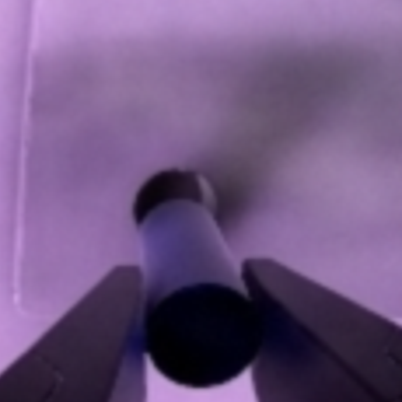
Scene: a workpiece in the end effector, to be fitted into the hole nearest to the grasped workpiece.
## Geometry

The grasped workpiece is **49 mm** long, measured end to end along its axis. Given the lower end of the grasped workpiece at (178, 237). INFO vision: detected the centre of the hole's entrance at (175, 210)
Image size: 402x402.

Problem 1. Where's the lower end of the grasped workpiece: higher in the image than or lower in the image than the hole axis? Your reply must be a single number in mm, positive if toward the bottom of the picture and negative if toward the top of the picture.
5.0

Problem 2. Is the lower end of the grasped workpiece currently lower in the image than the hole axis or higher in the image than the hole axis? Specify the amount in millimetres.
Lower, 5.0 mm

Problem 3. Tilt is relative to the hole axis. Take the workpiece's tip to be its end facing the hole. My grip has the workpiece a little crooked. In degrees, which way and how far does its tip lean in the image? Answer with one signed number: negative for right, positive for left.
-6°

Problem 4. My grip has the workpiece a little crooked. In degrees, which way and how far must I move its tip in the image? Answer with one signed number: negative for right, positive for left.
6°
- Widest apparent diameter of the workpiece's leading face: 79 px
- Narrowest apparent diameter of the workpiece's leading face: 75 px
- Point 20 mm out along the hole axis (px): (195, 235)
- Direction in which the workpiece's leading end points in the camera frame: [-0.01, -0.06, 1.00]
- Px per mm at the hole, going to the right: 4.9

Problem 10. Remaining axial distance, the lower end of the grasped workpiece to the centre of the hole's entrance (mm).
Hard to tell from this far: probably 0 to 6 mm. A closer look would help.
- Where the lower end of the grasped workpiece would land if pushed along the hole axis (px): (176, 234)
